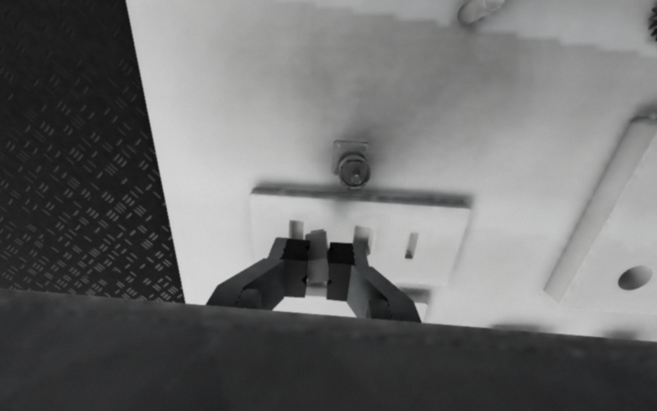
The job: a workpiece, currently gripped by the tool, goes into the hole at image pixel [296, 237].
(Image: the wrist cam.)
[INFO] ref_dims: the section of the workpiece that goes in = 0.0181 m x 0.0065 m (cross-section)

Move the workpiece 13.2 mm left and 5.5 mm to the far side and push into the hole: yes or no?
No. Swing the workpiece's tail end 13 degrees to the far side, pivoting on its leading end. Roll it 13 degrees clockwise, as seen from its tail end. Then make that move, and slide it straight in.
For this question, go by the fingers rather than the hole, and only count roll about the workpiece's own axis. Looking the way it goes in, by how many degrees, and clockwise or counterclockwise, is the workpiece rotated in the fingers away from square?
It's rotated 13° counterclockwise away from square.
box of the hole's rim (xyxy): [288, 220, 303, 253]
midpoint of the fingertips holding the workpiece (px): [319, 252]
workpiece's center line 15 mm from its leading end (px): [318, 259]
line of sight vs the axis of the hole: 32 degrees
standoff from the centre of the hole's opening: 14.9 mm
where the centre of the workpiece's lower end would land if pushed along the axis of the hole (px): [321, 232]
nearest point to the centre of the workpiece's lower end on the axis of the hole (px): [292, 252]
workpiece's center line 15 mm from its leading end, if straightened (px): [318, 266]
